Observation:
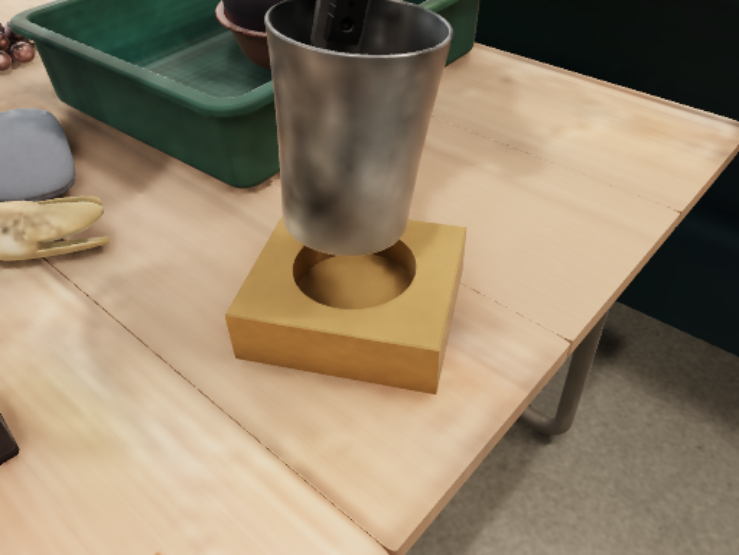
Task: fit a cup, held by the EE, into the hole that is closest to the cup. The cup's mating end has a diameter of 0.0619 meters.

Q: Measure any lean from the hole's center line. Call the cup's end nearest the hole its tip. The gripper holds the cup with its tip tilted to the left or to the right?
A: The tip is tilted to the left.
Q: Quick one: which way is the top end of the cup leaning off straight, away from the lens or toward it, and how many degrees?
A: Away from the lens, 2°
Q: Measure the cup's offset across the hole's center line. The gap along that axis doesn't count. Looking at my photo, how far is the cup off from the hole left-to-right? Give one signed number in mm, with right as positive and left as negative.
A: -3.4 mm
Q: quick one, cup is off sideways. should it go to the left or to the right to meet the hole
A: to the right
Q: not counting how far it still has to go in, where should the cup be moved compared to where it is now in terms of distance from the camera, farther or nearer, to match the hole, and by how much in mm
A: farther, 8.5 mm
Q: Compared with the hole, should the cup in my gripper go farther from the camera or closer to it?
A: It should go farther from the camera.
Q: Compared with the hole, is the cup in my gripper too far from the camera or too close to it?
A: It's too close to the camera.
